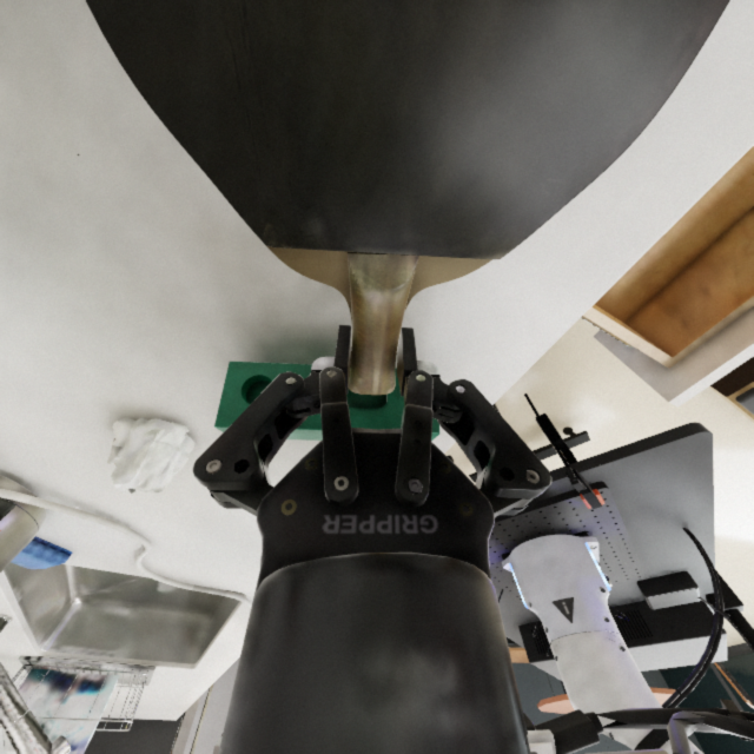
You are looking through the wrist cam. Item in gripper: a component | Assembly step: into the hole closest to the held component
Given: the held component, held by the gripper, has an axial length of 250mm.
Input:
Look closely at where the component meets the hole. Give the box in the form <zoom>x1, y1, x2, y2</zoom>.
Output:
<zoom>260, 240, 470, 450</zoom>
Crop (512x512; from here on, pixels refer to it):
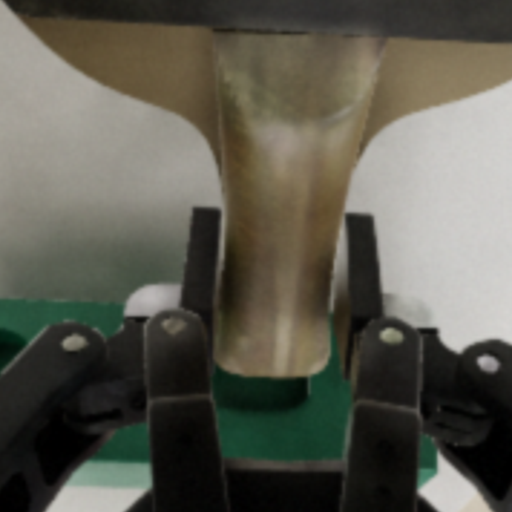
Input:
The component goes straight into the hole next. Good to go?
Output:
No. Swing the component's rear end 12° toward the camera, pivoting on its leading end. Move the component 3 mm left and 1 mm toward the camera. Then guide it straight in.
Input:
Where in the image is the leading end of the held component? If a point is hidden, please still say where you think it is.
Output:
(268, 347)
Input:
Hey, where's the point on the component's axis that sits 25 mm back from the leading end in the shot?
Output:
(275, 291)
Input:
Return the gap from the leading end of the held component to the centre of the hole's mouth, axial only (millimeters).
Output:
21
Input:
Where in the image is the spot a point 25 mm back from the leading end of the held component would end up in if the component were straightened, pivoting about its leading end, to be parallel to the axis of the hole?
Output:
(273, 308)
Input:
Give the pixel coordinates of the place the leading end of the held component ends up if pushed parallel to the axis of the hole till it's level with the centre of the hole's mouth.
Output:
(265, 373)
